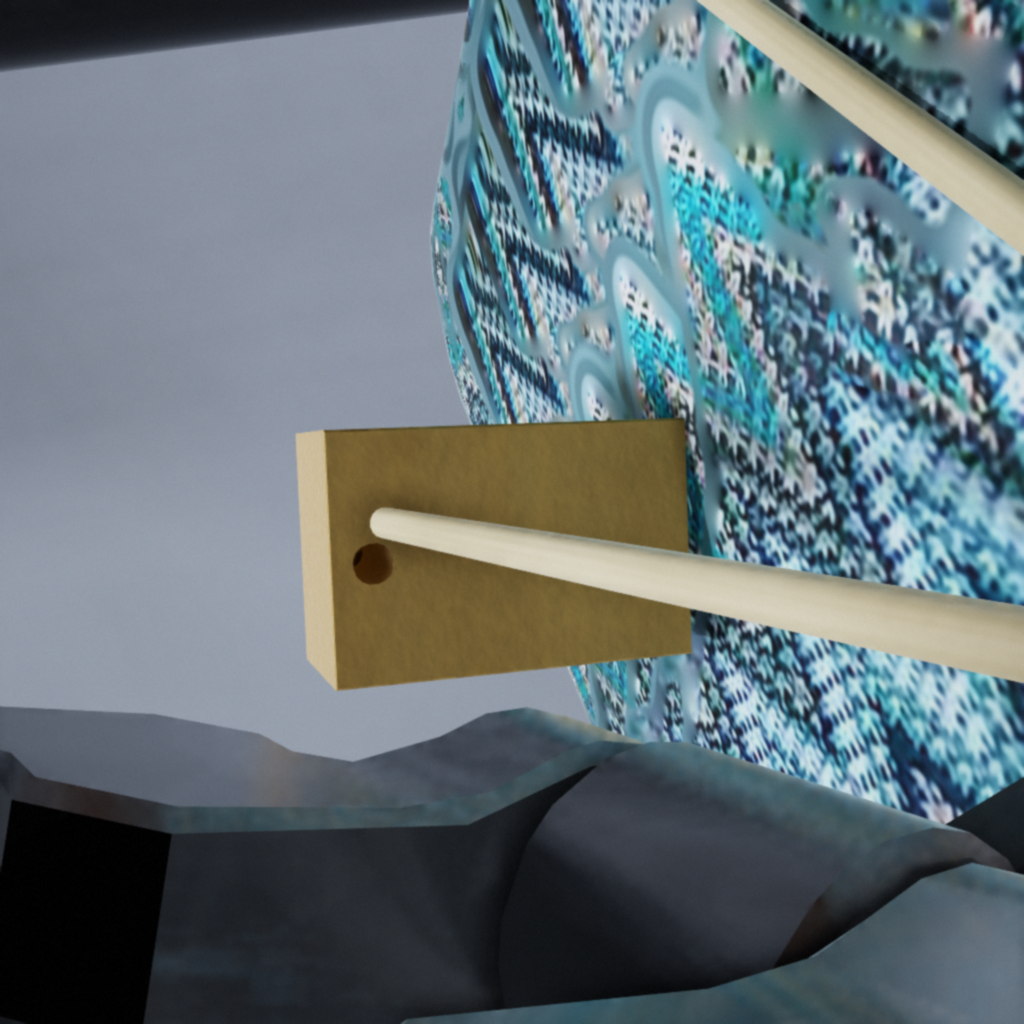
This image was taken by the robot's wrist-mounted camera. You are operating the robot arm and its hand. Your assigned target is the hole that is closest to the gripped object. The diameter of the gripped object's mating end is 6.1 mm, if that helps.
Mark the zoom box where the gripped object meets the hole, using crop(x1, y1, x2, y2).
crop(290, 420, 480, 610)
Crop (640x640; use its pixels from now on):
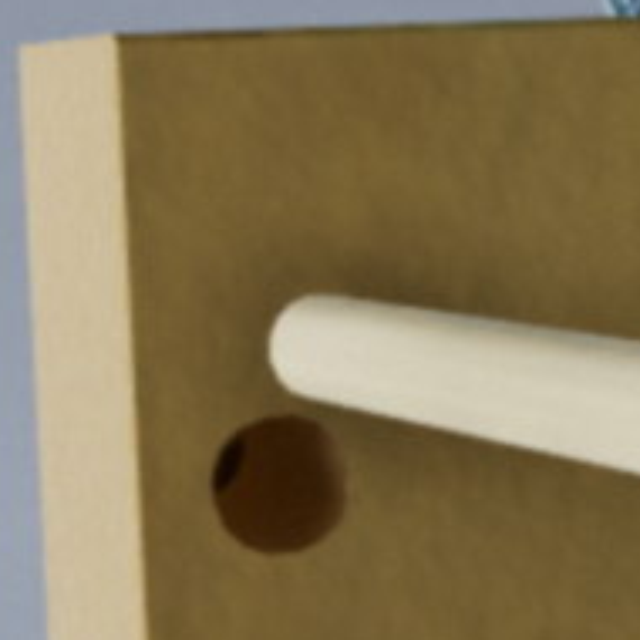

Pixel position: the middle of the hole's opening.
(281, 485)

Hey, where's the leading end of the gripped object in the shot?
(310, 344)

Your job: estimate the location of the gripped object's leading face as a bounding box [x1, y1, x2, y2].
[263, 293, 357, 395]

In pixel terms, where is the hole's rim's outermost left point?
(211, 487)

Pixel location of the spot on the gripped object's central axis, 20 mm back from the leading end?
(461, 373)

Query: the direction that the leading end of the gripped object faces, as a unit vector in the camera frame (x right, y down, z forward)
[-0.50, -0.07, 0.86]

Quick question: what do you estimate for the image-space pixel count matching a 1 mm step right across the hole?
16.4

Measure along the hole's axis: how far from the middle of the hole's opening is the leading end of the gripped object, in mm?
Unclear when looking along the axis: about 0 to 17 mm. A look from the side would help.

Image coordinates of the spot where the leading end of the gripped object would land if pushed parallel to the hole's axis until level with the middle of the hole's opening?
(276, 336)

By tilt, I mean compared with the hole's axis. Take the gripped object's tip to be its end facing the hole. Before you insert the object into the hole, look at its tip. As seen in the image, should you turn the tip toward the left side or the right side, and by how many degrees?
The right side, 11 degrees

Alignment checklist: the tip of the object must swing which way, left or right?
right

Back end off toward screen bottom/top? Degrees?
Toward screen bottom, 2°

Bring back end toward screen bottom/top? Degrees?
Toward screen top, 2°

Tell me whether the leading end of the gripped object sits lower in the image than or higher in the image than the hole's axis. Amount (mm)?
higher, 9 mm

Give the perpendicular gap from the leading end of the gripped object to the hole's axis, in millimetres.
9 mm
